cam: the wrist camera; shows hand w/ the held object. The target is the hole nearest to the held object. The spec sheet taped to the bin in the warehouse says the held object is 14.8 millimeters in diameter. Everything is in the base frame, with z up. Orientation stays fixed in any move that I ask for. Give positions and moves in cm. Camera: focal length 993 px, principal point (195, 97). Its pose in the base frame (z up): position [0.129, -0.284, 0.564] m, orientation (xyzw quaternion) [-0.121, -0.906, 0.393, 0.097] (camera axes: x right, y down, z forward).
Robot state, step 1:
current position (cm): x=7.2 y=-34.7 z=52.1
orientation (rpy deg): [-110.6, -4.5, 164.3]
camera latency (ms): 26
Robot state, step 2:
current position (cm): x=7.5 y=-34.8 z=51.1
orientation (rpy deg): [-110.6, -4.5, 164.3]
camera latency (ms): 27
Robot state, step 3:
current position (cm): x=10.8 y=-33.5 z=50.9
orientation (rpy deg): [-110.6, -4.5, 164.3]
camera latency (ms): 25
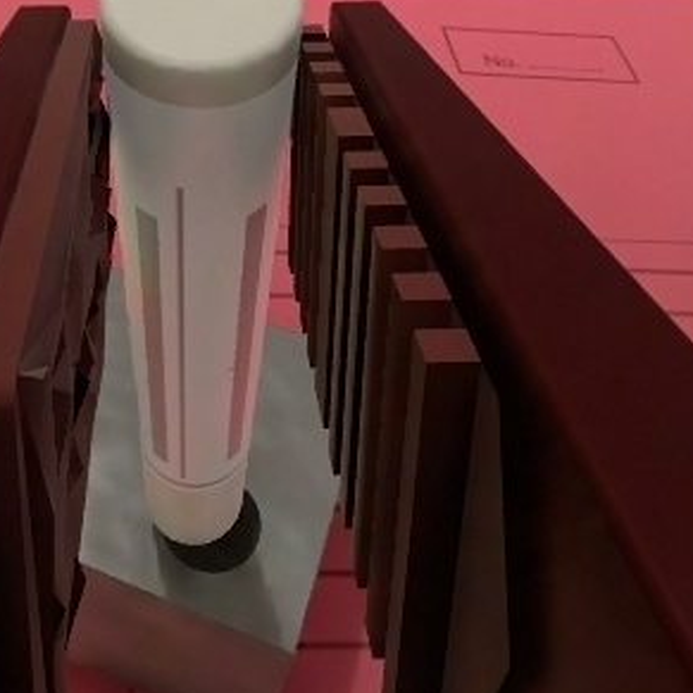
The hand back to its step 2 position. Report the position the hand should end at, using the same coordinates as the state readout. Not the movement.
x=7.5 y=-34.8 z=51.1

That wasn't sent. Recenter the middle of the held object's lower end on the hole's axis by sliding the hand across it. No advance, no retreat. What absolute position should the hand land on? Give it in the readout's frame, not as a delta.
x=10.6 y=-33.2 z=50.9
